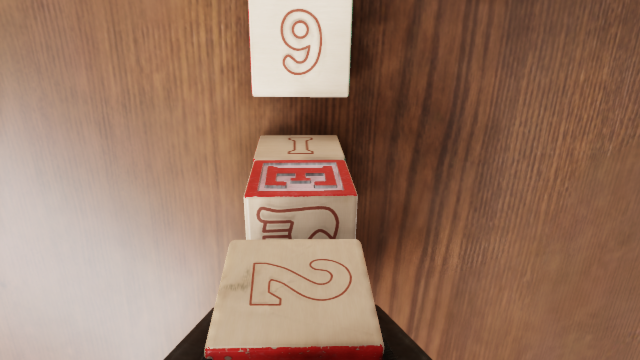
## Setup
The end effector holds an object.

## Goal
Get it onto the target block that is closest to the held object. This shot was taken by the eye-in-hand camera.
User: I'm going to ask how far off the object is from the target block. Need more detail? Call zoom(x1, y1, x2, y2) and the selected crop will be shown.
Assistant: zoom(170, 110, 420, 360)
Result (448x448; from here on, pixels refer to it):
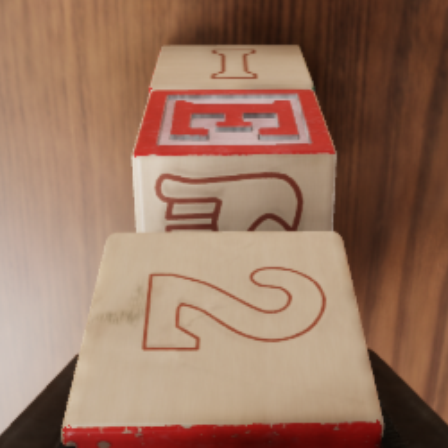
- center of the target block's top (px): (235, 246)
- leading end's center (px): (225, 318)
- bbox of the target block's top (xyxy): [130, 151, 338, 333]
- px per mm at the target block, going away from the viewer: 5.9
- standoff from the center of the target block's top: 11.3 mm
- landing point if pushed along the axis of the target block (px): (225, 272)
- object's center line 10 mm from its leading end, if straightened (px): (225, 366)

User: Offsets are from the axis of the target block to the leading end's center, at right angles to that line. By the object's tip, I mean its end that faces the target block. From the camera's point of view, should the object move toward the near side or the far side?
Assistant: Toward the near side.

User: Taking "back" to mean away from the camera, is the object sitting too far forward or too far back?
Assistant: too far back

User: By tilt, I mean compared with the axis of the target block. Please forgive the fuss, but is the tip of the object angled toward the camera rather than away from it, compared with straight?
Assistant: Yes

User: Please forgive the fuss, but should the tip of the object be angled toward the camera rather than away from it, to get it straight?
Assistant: No
